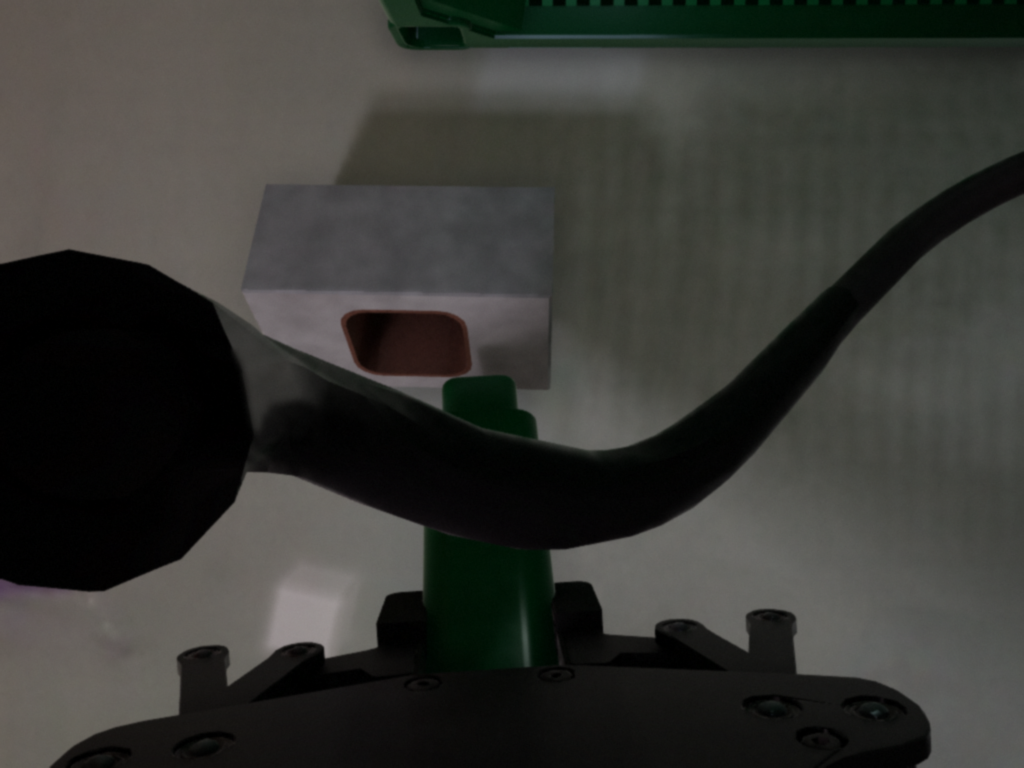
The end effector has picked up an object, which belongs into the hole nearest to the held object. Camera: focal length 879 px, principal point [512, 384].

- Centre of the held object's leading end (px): [480, 399]
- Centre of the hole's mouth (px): [408, 345]
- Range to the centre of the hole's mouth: 20.4 cm
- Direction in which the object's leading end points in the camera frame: [-0.06, -0.71, 0.70]
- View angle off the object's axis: 47°
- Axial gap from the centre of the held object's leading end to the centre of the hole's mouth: 14 mm
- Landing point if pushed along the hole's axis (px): [483, 347]

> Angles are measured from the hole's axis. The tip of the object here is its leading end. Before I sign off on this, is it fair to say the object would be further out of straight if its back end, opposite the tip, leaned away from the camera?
No

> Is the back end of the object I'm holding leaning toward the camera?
Yes.

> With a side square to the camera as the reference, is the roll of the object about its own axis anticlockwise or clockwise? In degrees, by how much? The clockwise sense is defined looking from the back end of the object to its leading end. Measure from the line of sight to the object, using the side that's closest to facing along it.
Anticlockwise, 1°

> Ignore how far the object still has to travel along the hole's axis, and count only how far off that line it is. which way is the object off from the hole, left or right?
right

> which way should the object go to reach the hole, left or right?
left

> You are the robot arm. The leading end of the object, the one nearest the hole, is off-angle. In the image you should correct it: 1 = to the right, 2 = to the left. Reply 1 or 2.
1

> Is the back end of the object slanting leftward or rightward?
It slants rightward.
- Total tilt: 16°
